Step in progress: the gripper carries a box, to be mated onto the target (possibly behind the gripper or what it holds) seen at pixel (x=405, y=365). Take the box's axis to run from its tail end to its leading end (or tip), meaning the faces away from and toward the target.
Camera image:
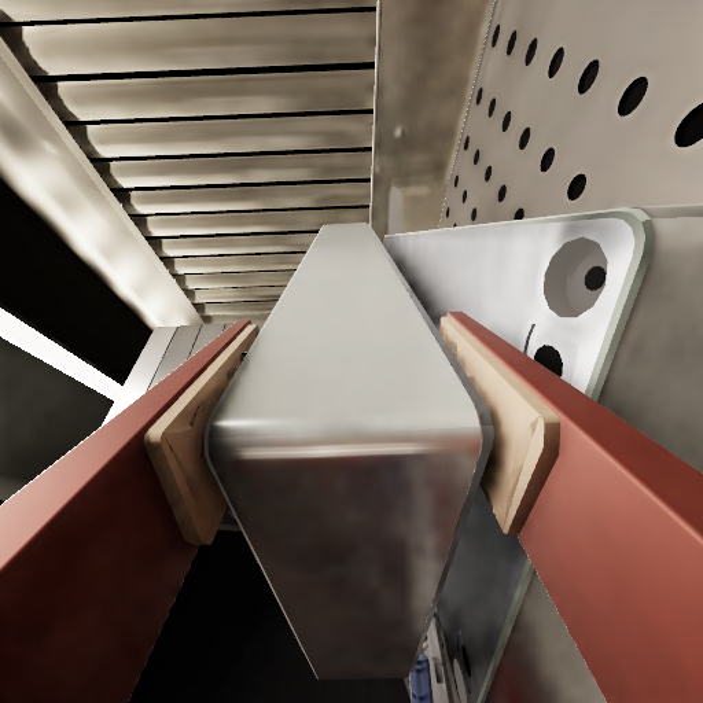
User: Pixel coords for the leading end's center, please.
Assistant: (383, 369)
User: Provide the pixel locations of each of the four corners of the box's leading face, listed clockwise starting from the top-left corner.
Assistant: (369, 223), (499, 425), (413, 673), (370, 363)
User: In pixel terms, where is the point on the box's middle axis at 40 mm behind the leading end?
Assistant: (325, 372)
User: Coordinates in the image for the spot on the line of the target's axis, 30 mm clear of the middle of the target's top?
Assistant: (359, 366)
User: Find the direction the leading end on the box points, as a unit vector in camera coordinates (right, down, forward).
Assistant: [1.00, -0.05, -0.01]
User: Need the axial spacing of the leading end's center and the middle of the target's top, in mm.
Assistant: 13.3 mm
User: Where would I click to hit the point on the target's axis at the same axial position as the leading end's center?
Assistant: (384, 365)
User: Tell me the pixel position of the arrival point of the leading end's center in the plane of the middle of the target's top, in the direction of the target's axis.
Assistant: (402, 368)
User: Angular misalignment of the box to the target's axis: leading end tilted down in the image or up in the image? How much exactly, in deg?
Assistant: up, 1°
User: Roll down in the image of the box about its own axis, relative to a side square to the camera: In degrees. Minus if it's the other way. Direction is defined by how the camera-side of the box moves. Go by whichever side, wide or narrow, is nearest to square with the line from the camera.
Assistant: 36
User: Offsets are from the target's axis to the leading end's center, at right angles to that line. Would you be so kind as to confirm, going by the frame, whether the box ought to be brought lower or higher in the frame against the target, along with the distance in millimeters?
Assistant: Higher, 2.4 mm
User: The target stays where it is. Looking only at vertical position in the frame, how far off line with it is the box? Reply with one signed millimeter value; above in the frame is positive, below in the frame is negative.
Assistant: -2.4 mm
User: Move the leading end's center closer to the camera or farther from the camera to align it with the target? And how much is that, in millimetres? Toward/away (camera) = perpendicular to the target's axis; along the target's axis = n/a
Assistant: Hard to tell from this view: probably between 21.0 mm closer and 1.0 mm closer. I'd look again from closer, or from another side.
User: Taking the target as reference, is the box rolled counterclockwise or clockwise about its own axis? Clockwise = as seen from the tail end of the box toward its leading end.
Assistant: clockwise
